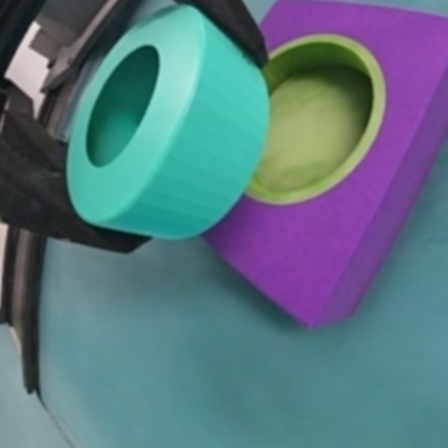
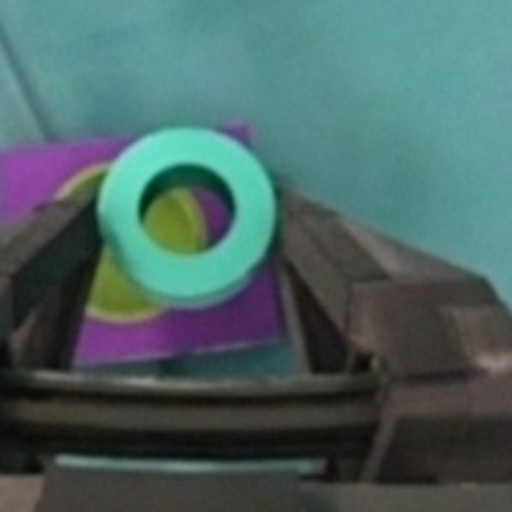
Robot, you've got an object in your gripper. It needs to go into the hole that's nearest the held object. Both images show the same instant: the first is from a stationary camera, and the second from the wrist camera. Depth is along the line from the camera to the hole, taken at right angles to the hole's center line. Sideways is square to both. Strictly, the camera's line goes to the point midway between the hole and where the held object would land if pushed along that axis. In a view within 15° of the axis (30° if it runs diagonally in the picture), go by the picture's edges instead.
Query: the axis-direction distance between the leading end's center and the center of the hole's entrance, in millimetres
21.0 mm
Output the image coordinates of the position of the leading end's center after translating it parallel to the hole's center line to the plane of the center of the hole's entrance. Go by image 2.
(188, 244)
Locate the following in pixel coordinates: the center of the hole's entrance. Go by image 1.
(292, 109)
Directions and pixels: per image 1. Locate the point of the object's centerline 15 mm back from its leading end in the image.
(134, 111)
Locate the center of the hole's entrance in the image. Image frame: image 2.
(122, 239)
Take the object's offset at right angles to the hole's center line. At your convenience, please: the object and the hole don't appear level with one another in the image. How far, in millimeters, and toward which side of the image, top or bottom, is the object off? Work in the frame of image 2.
Toward the bottom, 1.4 mm
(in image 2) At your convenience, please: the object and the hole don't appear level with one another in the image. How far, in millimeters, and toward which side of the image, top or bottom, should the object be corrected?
Toward the top, 1.4 mm
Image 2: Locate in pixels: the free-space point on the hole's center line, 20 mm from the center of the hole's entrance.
(115, 224)
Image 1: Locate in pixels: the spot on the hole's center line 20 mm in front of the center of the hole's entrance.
(245, 68)
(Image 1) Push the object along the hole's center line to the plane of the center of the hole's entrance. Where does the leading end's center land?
(246, 168)
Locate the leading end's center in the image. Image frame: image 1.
(187, 139)
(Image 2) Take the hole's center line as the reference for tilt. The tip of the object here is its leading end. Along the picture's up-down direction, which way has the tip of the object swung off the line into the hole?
Downward
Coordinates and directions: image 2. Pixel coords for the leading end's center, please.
(187, 229)
